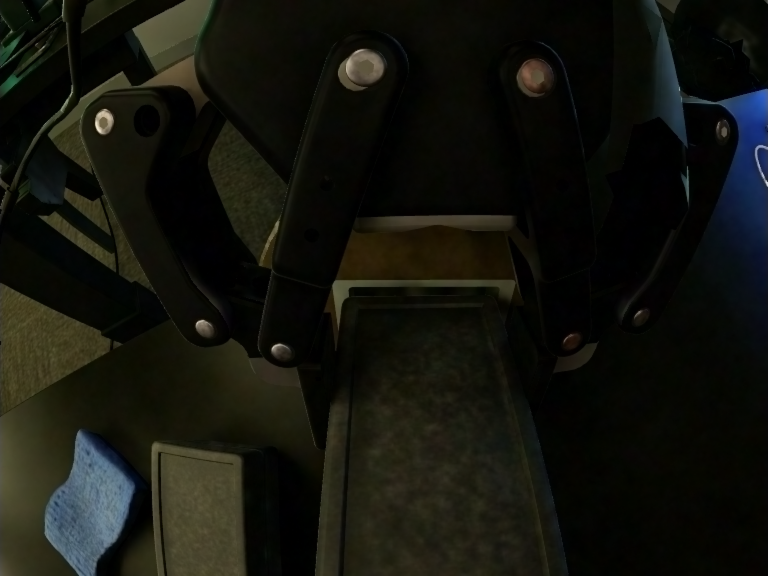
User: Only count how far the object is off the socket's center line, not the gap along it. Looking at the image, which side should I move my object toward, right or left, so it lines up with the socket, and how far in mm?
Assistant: Right, 2.2 mm
